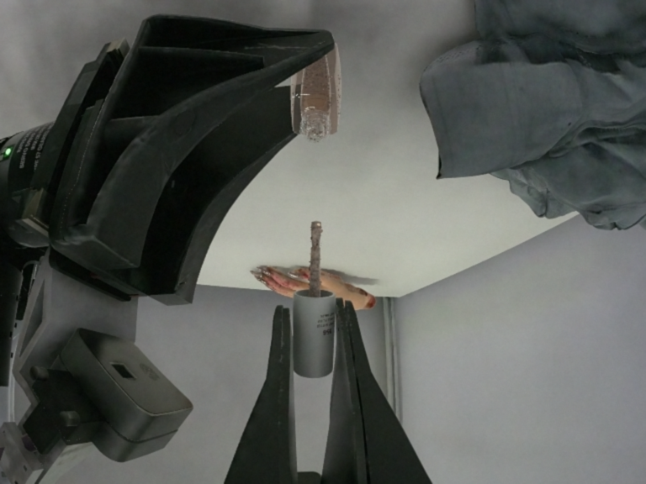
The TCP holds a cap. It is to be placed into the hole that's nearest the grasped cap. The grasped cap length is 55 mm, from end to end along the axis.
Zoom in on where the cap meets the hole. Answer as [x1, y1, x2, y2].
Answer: [160, 80, 430, 350]
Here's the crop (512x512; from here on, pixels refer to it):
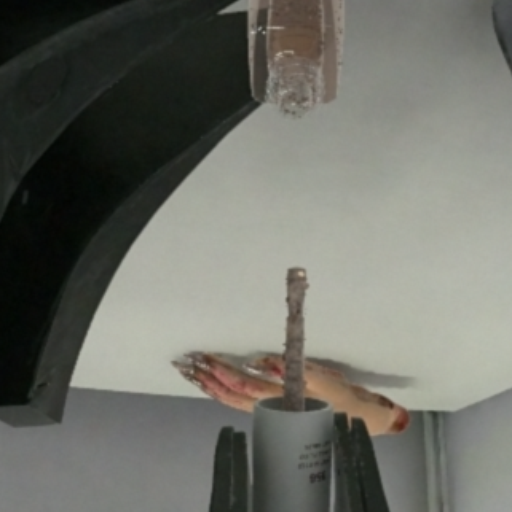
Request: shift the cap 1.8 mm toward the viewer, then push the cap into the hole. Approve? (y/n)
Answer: No. Swing the cap's tail end 3° to the right and 25° toward the viewer, pivoting on its leading end. Then make that move, and guide it straight in.
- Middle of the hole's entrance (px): (295, 105)
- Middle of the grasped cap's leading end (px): (297, 265)
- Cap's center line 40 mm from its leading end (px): (292, 482)
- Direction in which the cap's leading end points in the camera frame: [0.03, -1.00, -0.06]
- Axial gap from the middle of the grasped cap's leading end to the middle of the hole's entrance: 35.2 mm
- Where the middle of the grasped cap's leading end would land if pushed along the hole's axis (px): (294, 111)
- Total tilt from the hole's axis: 25°
